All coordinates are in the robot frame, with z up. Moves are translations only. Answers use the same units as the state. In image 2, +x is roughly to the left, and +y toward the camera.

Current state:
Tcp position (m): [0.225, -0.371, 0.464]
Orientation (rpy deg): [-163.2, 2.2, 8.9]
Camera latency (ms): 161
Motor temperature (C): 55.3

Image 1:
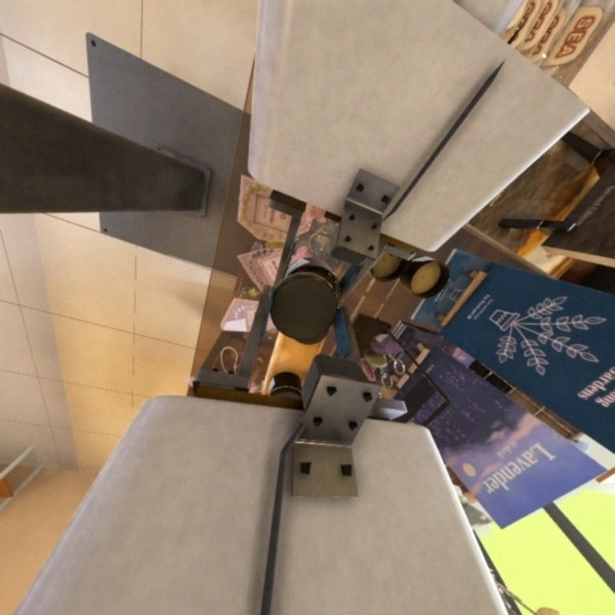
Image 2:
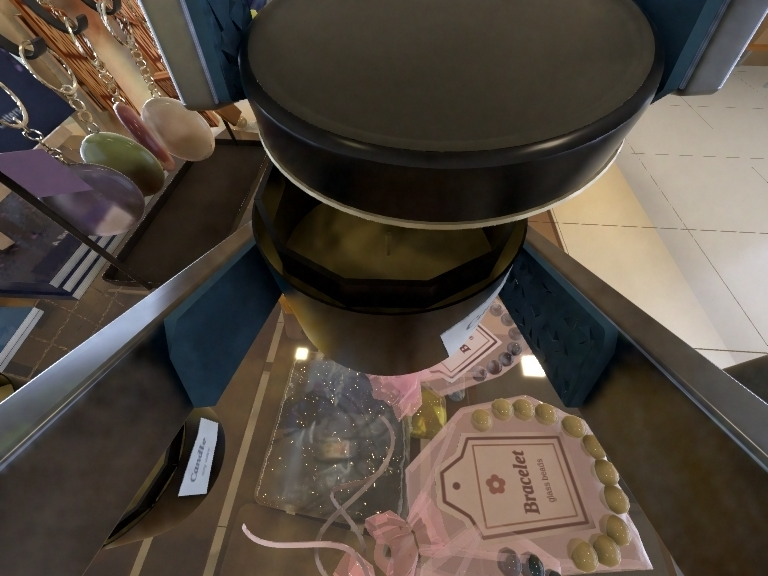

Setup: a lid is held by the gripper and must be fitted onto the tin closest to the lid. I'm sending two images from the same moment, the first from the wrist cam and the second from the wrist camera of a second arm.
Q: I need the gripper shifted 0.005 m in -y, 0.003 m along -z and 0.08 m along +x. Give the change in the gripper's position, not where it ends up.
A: [0.080, -0.005, -0.003]
